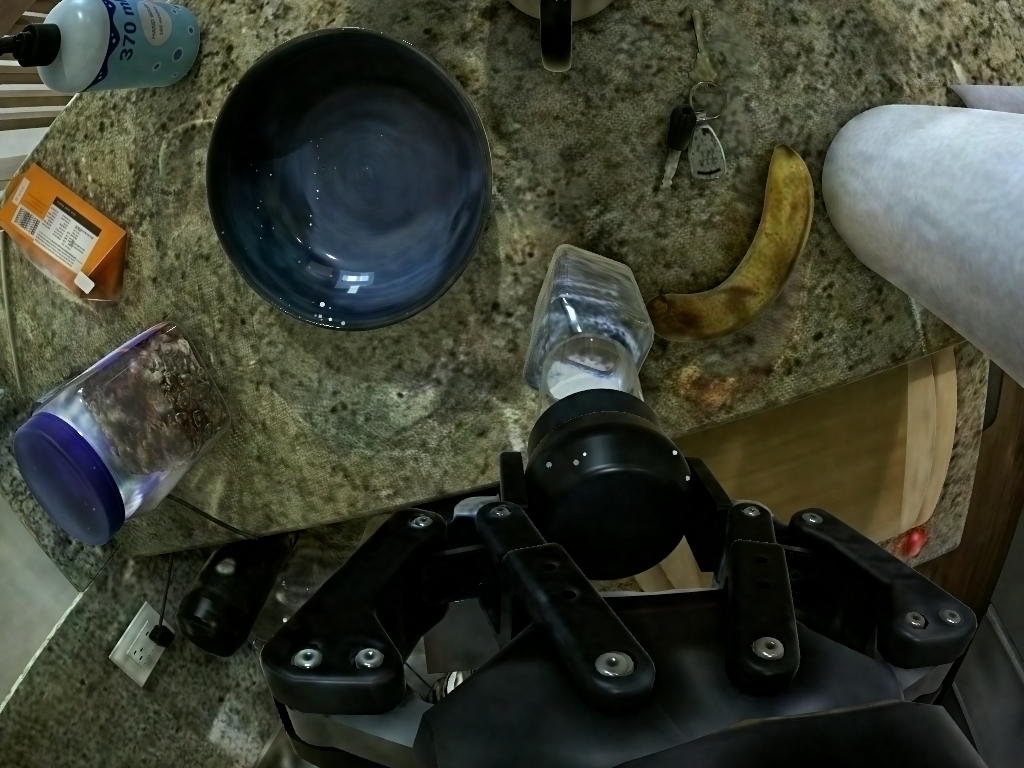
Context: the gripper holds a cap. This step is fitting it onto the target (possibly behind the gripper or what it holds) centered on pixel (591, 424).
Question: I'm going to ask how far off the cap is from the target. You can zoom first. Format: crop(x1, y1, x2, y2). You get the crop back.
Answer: crop(480, 300, 790, 610)
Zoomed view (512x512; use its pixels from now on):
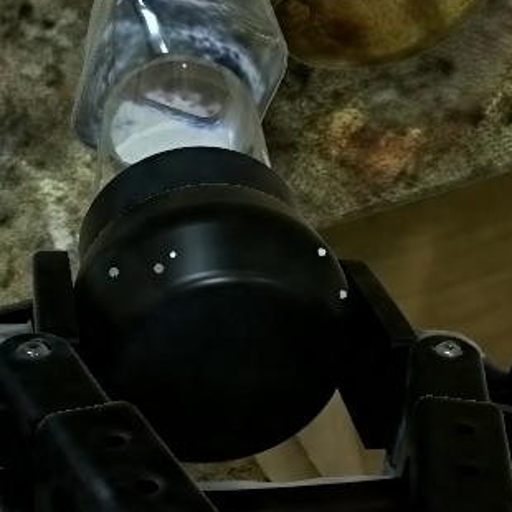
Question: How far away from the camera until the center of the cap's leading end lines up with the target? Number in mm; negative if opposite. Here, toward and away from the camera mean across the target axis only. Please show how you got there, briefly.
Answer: Leading end at (191, 246), target at (184, 205)
Gap along the axis ≈ 27.1 mm
Pushed straight on, it lands at (187, 179)
Its miss has a component of 25.0 px toward the camera
Scale that way ≈ 3.56 px/mm
Offset = 25.0 / 3.56 = 7.0 mm
Answer: +7.0
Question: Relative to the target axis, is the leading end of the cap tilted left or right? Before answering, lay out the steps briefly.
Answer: Leading end at (191, 246)
30 mm back along its center line: (211, 338)
If it were straight, that would be at (196, 341)
The difference has a component of 15.5 px right
At about 5.5 px/mm, that's 15.5 / 5.5 = 2.8 mm
Its back end leans asin(2.8 / 30) = 5° that way, so its leading end points left
Answer: Left
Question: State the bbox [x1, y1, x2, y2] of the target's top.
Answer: [97, 127, 271, 275]
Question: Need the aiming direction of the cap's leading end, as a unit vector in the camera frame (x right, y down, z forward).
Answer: [0.01, -0.45, 0.89]
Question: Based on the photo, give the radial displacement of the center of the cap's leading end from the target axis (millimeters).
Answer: 7.1 mm
